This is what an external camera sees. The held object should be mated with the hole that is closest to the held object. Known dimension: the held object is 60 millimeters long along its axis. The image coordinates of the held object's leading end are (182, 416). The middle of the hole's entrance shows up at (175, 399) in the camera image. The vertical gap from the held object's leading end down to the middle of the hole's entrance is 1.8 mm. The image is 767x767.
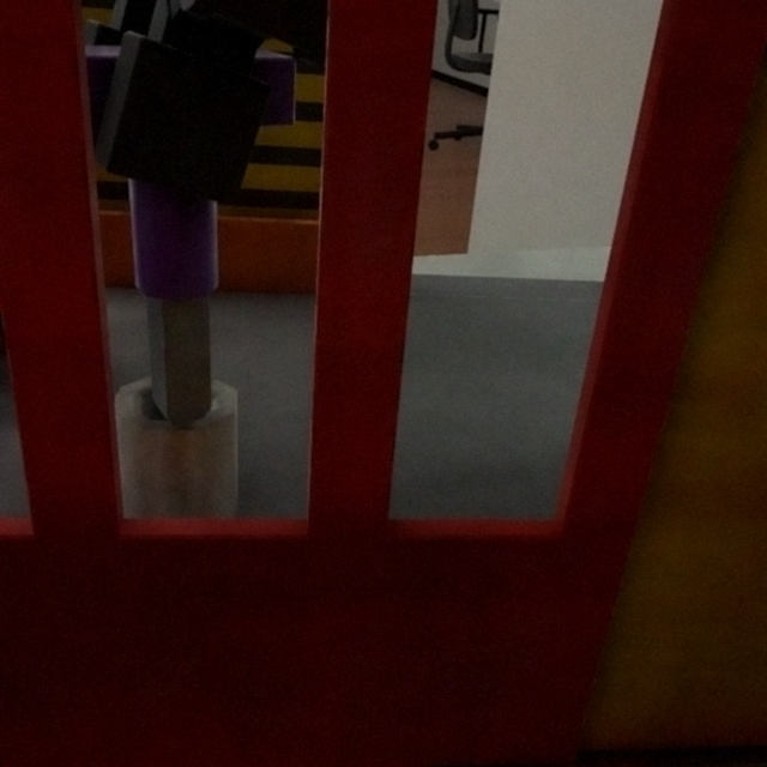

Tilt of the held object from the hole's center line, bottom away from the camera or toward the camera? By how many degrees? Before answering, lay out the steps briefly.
If it were straight, the held object would be seen about 60° from end-on
It's seen about 61° from end-on
Its top leans 61 - 60 = 1° away from the camera, so its bottom points toward the camera
Answer: toward, 1 deg
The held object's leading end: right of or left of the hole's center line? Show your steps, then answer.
Bottom at (182, 416), hole at (175, 399)
Gap along the axis ≈ 1.8 mm
Pushed straight in, it lands at (183, 424)
Its miss has a component of 6.1 px right
Scale that way ≈ 5.67 px/mm
Offset = 6.1 / 5.67 = 1.1 mm
Answer: right
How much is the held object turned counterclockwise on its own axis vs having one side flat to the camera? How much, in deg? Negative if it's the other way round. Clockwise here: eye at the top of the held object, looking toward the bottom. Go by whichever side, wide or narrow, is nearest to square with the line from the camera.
20
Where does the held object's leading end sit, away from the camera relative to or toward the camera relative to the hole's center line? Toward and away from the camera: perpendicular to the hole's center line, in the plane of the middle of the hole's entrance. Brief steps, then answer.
Bottom at (182, 416), hole at (175, 399)
Gap along the axis ≈ 1.8 mm
Pushed straight in, it lands at (183, 424)
Its miss has a component of 26.0 px toward the camera
Scale that way ≈ 2.69 px/mm
Offset = 26.0 / 2.69 = 9.7 mm
Answer: toward
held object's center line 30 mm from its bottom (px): (175, 252)
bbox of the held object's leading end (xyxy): [157, 403, 208, 429]
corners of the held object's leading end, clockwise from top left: (157, 411), (193, 403), (208, 420), (170, 429)
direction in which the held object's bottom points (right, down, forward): [-0.07, 0.89, 0.45]
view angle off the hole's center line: 62 deg
